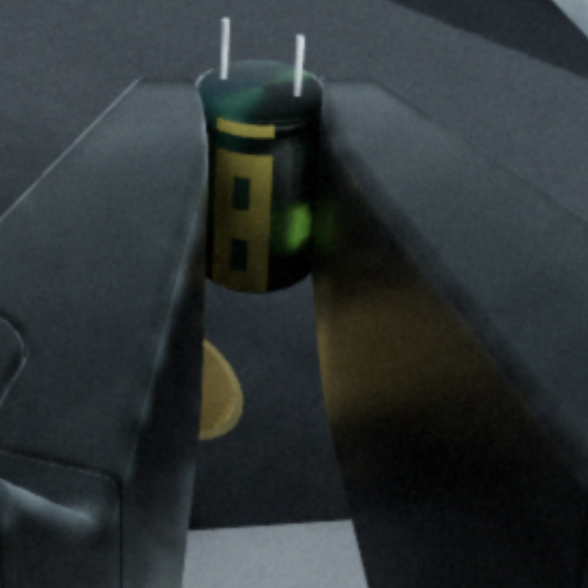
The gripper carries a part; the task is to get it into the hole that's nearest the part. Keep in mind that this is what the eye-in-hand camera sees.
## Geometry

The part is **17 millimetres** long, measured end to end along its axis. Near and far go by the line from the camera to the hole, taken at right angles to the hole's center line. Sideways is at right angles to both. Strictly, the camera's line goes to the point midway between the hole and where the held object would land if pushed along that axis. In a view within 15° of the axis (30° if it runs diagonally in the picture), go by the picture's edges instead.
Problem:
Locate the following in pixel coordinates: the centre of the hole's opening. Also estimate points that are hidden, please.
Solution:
[163, 373]
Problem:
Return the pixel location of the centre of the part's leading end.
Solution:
[252, 261]
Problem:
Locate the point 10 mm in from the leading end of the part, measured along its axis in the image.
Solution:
[258, 131]
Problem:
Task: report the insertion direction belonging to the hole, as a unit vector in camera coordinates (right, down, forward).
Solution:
[-0.40, 0.79, 0.47]
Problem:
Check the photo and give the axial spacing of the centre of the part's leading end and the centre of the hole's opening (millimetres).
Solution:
15.7
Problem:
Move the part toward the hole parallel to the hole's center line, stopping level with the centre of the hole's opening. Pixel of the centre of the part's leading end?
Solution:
[155, 422]
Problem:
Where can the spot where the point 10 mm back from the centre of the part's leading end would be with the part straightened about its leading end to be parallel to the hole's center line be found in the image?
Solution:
[321, 147]
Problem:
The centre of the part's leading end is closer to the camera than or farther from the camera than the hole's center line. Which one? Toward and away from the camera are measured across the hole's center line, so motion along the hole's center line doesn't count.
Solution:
closer
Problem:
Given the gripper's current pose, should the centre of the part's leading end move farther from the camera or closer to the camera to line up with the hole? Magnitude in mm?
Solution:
5.4 mm farther
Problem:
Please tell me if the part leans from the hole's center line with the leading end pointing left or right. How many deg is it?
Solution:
23° right
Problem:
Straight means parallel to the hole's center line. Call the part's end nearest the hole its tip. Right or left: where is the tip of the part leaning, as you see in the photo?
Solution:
right
